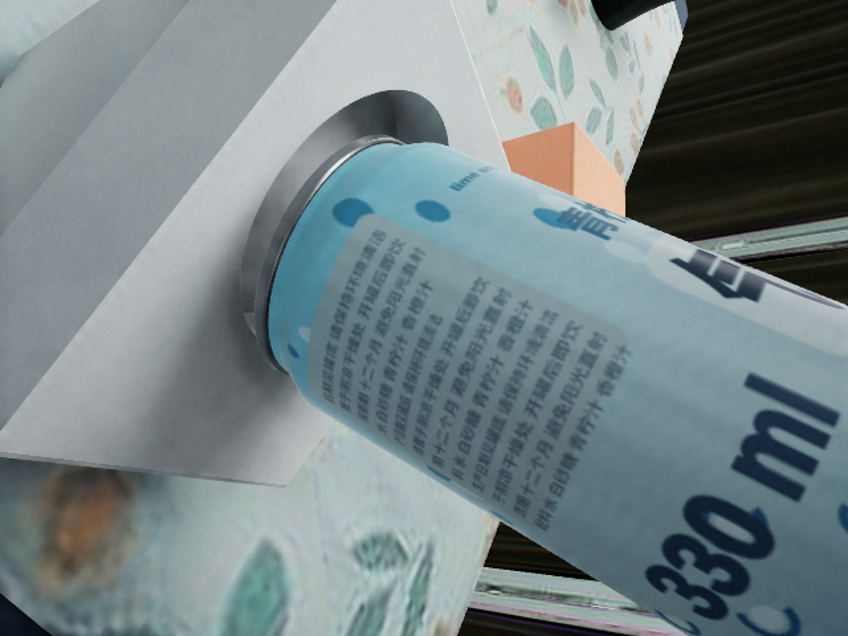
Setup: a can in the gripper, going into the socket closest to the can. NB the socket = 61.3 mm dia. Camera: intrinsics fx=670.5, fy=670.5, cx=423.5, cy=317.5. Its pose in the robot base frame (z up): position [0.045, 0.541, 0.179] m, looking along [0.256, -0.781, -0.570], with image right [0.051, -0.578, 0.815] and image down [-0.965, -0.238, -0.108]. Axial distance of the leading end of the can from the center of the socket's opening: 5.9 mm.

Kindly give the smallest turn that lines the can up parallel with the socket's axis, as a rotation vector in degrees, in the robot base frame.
[-2, -7, -4]

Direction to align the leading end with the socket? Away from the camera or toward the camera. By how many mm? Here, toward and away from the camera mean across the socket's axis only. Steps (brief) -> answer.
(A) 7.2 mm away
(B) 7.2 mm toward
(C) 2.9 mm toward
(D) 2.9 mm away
Leading end at (344, 259), socket at (356, 230)
Gap along the axis ≈ 5.9 mm
Pushed straight in, it lands at (323, 245)
Its miss has a component of 19.1 px toward the camera
Scale that way ≈ 2.66 px/mm
Offset = 19.1 / 2.66 = 7.2 mm
Final answer: A

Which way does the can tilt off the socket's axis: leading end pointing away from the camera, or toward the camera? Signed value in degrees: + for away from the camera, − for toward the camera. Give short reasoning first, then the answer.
If it were straight, the can would be seen about 58° from end-on
It's seen about 61° from end-on
Its rear end leans 61 - 58 = 3° away from the camera, so its leading end points toward the camera
Final answer: -3

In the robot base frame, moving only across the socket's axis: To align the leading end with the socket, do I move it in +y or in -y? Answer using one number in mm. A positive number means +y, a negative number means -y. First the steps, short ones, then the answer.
Move down in the image ≈ -6.4 mm, along [-0.82, 0.11, -0.56]
Move away from the camera ≈ 7.2 mm, along [0.06, -0.96, -0.26]
y: -6.4 × 0.11 + 7.2 × -0.96 = -7.6 mm
Final answer: -7.6

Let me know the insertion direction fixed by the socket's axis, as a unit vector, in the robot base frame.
[0.57, 0.25, -0.78]

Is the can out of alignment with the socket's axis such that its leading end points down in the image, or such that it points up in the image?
down

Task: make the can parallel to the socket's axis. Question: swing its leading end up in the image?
yes

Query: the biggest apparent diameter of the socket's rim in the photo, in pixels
293 px

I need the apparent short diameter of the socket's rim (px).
161 px

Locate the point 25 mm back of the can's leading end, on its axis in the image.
(449, 312)

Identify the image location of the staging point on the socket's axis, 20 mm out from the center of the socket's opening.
(427, 277)

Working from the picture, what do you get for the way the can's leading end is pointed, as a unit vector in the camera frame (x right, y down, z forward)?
[-0.83, -0.43, 0.35]

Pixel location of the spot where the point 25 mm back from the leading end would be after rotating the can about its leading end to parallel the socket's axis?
(439, 325)

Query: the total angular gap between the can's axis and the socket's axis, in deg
8°
